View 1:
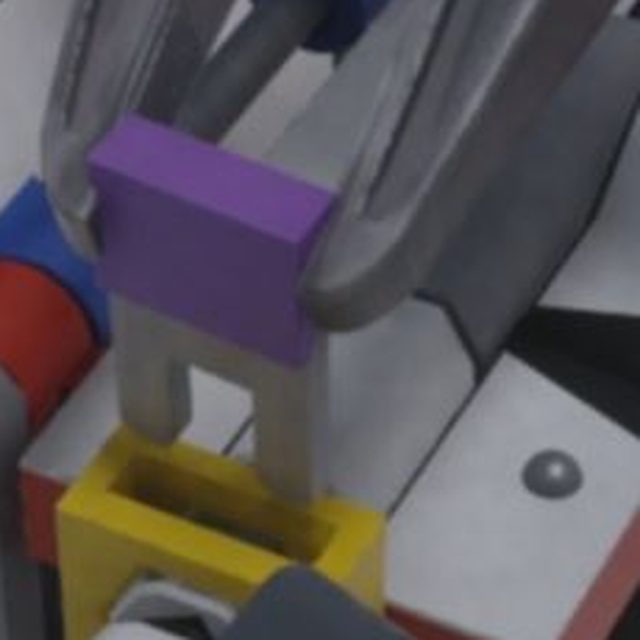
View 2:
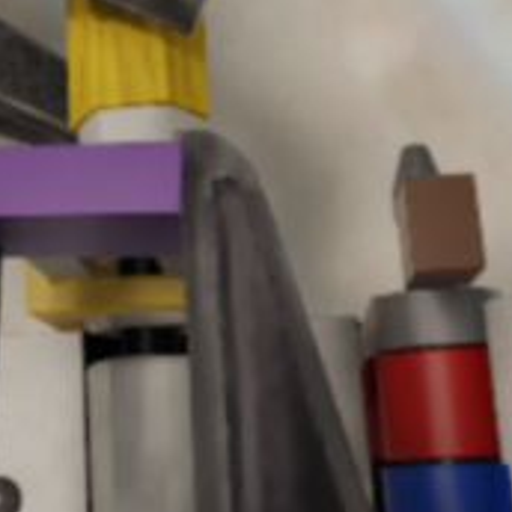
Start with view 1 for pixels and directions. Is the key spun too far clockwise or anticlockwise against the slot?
clockwise
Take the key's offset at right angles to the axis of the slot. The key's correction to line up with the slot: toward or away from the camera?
Toward
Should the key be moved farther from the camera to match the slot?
No
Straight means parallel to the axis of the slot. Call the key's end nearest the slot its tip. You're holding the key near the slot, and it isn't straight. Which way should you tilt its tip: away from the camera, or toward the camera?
toward
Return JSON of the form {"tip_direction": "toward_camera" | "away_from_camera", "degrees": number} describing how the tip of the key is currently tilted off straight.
{"tip_direction": "away_from_camera", "degrees": 4}
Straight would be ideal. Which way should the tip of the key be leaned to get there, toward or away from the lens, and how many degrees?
Toward the lens, 4°
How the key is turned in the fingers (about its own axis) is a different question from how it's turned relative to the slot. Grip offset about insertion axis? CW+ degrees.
+6°
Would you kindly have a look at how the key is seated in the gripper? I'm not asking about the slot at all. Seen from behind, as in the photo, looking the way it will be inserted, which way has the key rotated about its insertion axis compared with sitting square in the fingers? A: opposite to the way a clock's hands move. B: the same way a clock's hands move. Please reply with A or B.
B
